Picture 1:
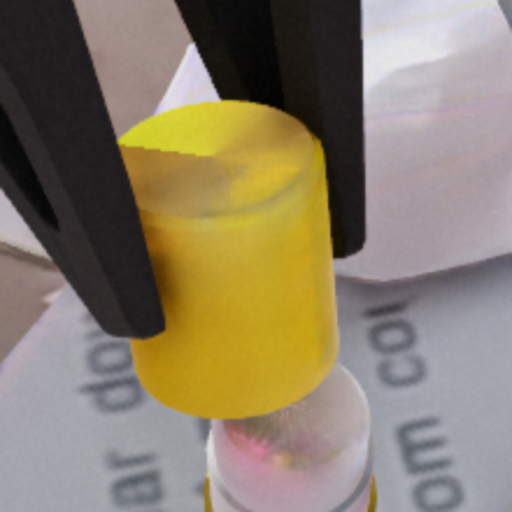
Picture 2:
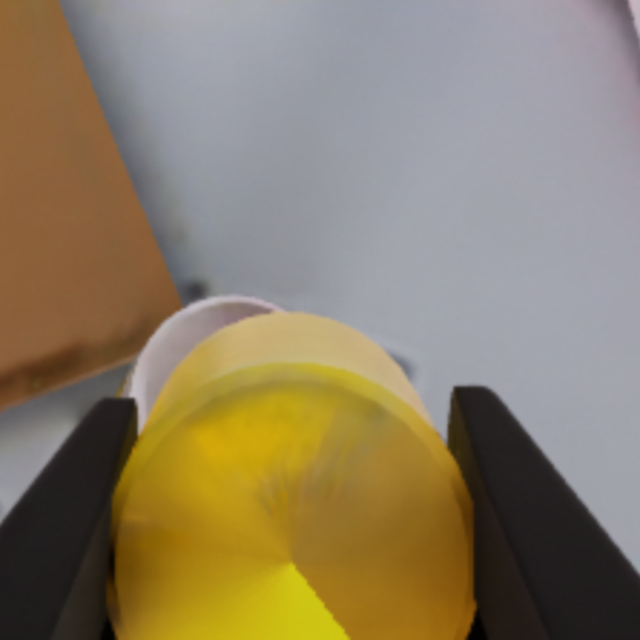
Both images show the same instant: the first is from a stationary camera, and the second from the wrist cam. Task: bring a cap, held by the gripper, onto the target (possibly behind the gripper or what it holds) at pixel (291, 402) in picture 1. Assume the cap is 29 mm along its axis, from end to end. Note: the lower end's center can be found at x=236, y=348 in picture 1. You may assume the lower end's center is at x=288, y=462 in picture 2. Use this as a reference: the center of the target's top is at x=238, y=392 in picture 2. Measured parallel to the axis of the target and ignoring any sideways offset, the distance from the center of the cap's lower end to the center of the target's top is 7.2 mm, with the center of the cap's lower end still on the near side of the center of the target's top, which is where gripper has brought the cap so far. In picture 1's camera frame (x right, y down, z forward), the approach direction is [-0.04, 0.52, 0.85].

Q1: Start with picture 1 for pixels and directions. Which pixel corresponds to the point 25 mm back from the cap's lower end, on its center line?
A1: x=214, y=185
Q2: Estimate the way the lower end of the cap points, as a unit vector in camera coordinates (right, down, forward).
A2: [0.05, 0.78, 0.62]
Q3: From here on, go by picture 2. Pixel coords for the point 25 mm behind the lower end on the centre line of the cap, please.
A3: x=291, y=545
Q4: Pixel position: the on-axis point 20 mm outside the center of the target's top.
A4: x=261, y=348
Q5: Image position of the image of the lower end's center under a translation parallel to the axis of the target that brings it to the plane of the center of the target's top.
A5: x=278, y=472
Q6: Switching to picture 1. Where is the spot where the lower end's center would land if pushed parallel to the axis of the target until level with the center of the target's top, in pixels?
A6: x=237, y=374
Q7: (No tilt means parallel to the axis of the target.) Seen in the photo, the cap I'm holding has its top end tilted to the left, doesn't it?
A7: Yes
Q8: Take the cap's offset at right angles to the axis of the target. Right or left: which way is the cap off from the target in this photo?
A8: It's off to the left.
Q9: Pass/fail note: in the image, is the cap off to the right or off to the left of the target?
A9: Off to the left
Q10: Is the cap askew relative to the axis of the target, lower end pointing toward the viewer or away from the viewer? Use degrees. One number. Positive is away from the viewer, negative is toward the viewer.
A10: -21
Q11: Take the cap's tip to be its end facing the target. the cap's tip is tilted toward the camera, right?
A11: yes
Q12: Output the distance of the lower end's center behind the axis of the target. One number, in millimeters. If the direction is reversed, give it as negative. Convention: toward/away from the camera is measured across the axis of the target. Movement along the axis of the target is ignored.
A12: 4
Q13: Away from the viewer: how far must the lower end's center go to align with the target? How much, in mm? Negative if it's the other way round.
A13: -4
